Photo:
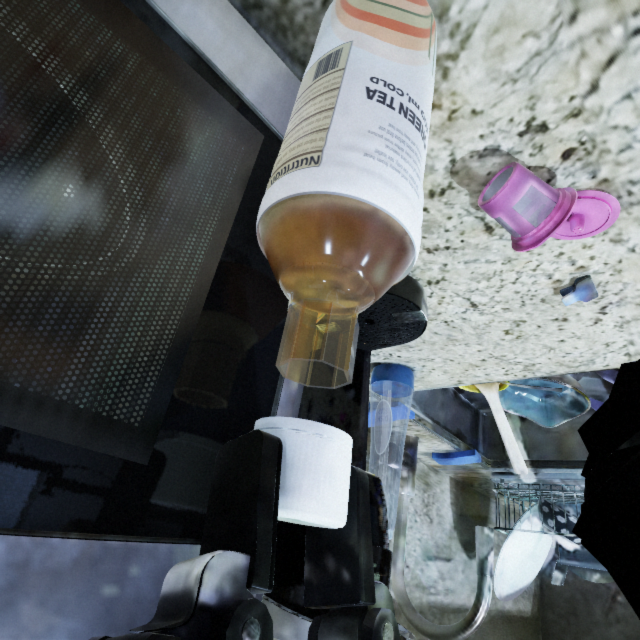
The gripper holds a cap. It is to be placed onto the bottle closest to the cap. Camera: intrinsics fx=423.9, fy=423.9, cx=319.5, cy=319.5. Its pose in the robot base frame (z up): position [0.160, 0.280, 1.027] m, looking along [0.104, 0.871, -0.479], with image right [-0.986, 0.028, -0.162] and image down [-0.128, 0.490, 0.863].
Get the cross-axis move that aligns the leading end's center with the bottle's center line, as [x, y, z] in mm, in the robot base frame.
[-0.2, -2.7, 0.0]
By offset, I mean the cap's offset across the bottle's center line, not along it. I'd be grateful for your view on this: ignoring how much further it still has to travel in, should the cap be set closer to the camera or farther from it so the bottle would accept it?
closer
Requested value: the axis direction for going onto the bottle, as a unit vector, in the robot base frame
[0.00, 0.00, -1.00]
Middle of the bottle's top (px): (313, 374)
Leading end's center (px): (303, 432)
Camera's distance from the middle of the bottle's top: 14.1 cm
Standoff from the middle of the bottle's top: 18.6 mm
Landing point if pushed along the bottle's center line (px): (313, 377)
